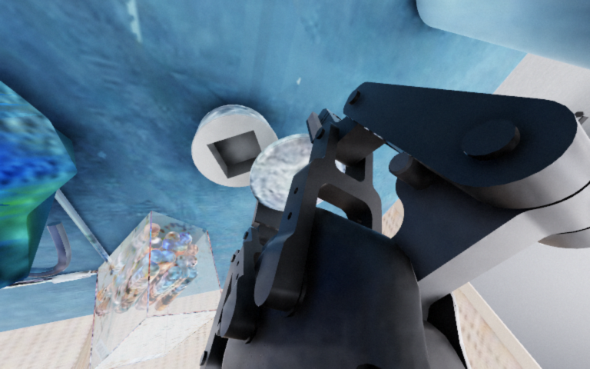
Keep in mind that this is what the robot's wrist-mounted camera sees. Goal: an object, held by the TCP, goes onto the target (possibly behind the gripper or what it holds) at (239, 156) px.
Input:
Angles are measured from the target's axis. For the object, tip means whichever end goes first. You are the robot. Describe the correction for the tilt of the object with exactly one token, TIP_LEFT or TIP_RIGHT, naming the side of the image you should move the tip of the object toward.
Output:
TIP_LEFT
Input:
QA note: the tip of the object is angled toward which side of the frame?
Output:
Right
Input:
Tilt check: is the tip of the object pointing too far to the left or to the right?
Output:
right
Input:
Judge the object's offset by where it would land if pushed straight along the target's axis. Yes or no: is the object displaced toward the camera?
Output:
No
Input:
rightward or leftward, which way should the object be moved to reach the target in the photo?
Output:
leftward
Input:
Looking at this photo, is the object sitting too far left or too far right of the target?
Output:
It's sitting too far right.
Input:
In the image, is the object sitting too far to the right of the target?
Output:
Yes
